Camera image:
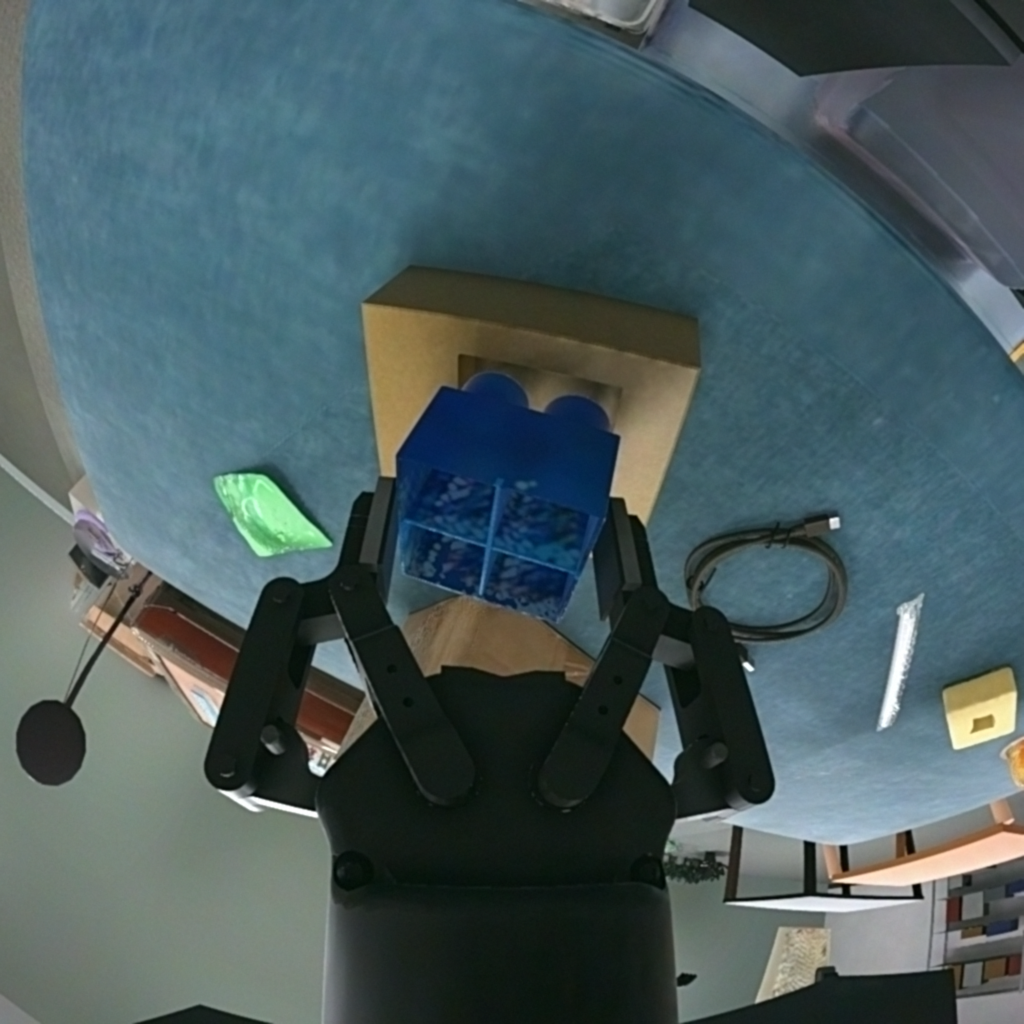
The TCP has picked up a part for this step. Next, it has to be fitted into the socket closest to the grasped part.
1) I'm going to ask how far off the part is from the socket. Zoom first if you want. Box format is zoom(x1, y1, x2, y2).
zoom(430, 240, 750, 560)
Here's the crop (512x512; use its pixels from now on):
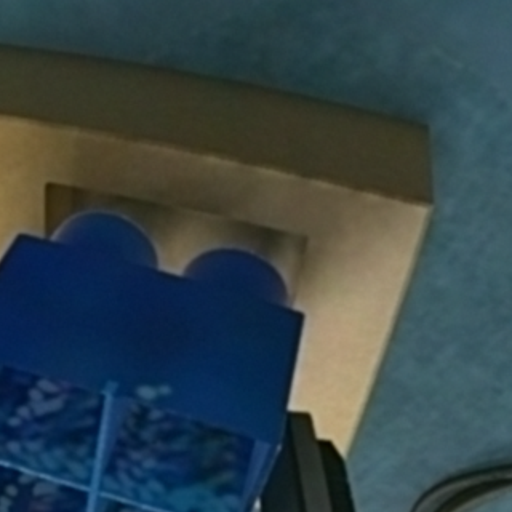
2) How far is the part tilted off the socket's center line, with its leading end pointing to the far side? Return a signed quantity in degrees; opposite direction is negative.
-1
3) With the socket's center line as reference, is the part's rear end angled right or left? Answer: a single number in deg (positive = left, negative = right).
-1
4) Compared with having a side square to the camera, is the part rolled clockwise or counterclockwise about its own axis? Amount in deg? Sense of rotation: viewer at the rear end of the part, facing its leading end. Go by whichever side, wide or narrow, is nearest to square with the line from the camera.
Counterclockwise, 7 degrees
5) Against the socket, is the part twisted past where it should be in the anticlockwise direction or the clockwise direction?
clockwise
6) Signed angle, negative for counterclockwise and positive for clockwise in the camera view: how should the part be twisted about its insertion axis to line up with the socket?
-4°
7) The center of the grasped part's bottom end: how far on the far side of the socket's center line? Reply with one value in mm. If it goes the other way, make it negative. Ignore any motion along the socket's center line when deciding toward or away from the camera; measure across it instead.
-7
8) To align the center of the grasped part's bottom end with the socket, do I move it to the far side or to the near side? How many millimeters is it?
Far side, 7 mm
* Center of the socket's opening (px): (162, 313)
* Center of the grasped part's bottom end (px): (160, 319)
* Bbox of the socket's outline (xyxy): [44, 180, 310, 430]
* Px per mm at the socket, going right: 3.8
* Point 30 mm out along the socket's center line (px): (131, 386)
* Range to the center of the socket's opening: 22.4 cm
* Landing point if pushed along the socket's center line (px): (170, 295)
